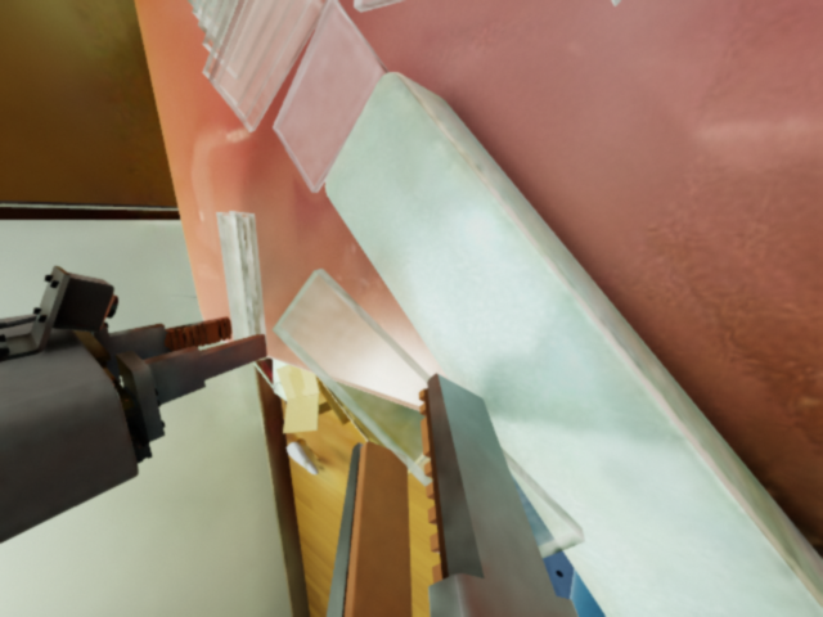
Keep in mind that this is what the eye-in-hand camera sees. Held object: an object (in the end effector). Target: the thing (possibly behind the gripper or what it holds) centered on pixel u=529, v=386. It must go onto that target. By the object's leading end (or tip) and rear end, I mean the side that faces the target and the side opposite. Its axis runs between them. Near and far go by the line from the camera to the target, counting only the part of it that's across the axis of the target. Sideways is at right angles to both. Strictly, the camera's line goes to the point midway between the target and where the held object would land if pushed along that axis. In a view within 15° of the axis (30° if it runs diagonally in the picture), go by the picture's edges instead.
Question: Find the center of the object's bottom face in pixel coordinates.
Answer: (418, 418)

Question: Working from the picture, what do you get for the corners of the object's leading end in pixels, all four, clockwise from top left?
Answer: (322, 267), (582, 527), (509, 559), (280, 325)

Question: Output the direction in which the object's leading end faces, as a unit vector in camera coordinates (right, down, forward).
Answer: [0.32, -0.27, 0.91]

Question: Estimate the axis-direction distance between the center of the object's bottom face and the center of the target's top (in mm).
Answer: 16.1

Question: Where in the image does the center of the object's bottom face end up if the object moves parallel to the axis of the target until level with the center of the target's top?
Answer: (447, 393)

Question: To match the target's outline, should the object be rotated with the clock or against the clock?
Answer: with

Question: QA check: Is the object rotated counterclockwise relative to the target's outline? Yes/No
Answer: Yes

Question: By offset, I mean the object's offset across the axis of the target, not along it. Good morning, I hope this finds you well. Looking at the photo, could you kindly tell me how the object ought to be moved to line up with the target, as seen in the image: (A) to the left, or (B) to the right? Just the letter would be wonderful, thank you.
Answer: B

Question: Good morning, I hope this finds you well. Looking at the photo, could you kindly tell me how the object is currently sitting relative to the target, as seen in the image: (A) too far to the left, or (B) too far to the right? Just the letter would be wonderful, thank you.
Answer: A

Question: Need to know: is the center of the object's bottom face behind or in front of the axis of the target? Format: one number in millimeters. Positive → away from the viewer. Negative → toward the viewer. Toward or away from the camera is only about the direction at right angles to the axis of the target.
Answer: 23.0

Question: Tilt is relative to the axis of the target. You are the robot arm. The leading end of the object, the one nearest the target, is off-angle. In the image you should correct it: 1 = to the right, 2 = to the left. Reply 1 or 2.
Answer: 1

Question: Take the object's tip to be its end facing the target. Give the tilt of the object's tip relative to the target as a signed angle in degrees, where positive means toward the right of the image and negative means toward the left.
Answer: -15°
